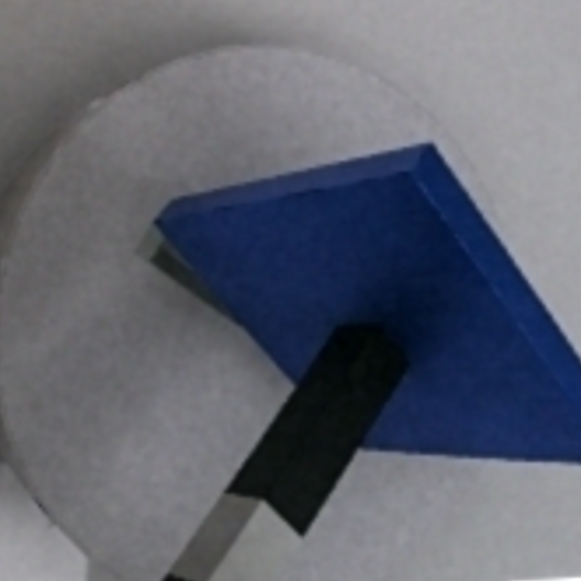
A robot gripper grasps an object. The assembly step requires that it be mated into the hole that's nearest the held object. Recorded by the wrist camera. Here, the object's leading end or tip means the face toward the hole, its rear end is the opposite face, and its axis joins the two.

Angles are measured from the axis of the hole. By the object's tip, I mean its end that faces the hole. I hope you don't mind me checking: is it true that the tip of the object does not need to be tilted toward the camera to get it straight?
Yes
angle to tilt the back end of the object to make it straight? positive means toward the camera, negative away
+12°
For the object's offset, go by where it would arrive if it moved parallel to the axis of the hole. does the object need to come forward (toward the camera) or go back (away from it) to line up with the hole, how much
back, 9.0 mm
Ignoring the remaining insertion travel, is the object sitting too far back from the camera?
No.
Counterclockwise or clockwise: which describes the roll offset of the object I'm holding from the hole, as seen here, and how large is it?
Clockwise, 11°.
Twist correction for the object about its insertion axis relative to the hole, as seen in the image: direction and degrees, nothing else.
counterclockwise 11°
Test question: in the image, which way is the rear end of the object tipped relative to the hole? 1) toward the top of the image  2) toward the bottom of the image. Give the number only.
1
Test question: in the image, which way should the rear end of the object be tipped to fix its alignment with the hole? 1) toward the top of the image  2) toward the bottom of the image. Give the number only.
2
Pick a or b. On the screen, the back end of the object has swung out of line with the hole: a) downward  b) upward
b
